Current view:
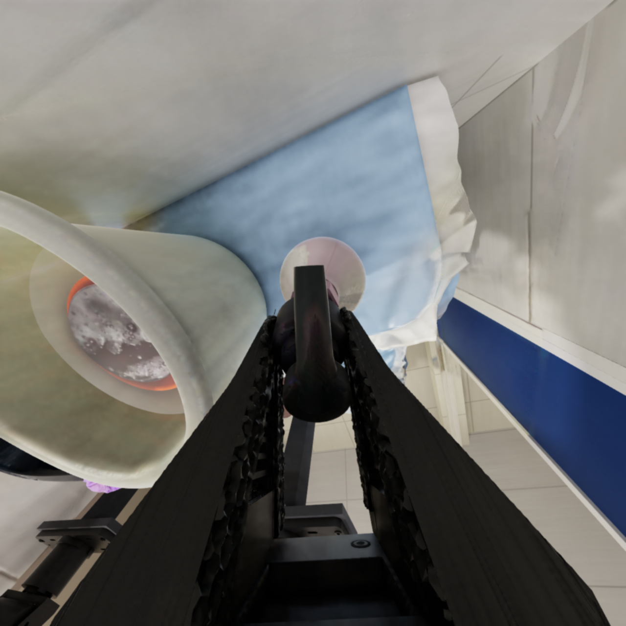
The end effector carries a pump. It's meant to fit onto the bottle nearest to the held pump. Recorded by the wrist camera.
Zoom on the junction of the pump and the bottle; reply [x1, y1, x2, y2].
[220, 260, 400, 440]
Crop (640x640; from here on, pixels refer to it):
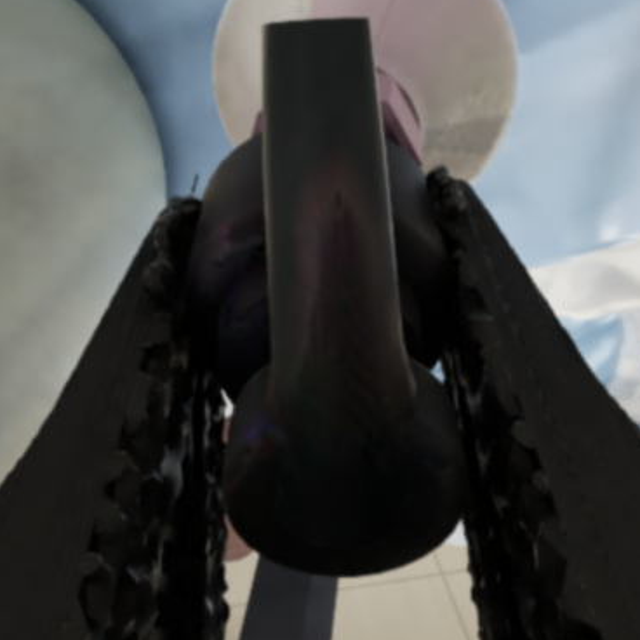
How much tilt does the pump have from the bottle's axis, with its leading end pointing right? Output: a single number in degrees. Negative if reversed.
-9
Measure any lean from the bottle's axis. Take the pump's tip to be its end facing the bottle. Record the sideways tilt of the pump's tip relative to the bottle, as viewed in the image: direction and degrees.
Left, 9°
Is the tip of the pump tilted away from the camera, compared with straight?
No
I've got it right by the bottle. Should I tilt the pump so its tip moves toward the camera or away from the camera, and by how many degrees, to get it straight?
Tip away from the camera, 5°
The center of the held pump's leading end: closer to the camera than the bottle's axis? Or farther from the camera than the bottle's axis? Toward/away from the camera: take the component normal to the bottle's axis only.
farther
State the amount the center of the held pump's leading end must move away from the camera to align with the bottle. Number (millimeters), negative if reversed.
-3.6
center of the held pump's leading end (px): [319, 229]
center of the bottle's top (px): [329, 170]
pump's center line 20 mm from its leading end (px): [321, 335]
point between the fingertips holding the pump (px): [318, 212]
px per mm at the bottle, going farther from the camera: 6.6
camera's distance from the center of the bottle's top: 10.1 cm
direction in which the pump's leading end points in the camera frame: [-0.02, -0.50, 0.86]
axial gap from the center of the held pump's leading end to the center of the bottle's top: 11.1 mm
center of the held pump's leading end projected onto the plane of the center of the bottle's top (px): [329, 195]
